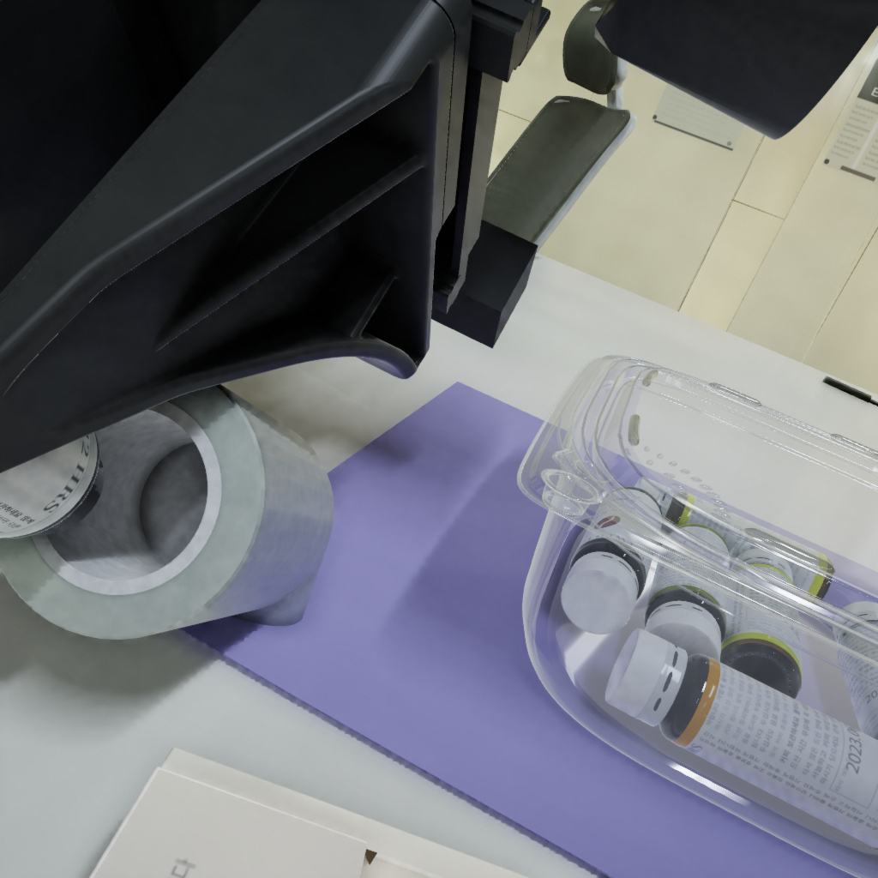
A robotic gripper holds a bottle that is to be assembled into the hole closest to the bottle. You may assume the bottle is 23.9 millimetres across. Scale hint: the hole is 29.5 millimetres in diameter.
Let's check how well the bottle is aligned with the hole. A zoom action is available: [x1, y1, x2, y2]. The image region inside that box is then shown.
[0, 330, 330, 660]
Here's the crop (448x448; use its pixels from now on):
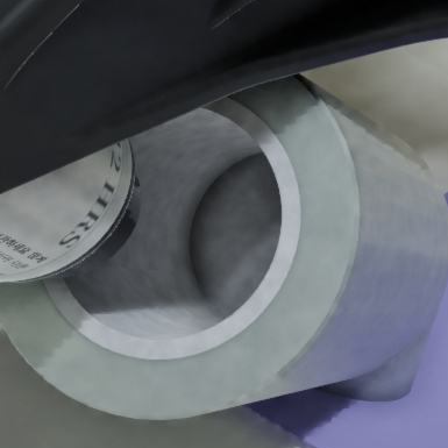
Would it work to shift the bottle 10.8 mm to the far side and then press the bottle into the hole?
No. That move goes the wrong way. Tilt the bottle's back end 13 deg toward the bottom of the picture and 4 deg to the far side, pivoting on its leading end. Shift the bottle 10.8 mm to the near side. Then push it straight in.
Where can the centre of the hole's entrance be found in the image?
(166, 220)
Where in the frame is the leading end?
(67, 207)
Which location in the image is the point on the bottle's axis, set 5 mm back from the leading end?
(49, 195)
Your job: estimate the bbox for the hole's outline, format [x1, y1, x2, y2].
[52, 104, 281, 339]
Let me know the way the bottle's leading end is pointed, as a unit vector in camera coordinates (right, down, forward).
[-0.04, 0.35, 0.94]
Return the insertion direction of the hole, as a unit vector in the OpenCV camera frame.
[0.06, 0.15, 0.99]
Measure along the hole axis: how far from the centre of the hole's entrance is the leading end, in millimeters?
3.8 mm
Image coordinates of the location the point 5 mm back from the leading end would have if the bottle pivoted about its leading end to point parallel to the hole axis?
(44, 203)
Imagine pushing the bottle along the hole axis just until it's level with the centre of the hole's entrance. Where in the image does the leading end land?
(84, 210)
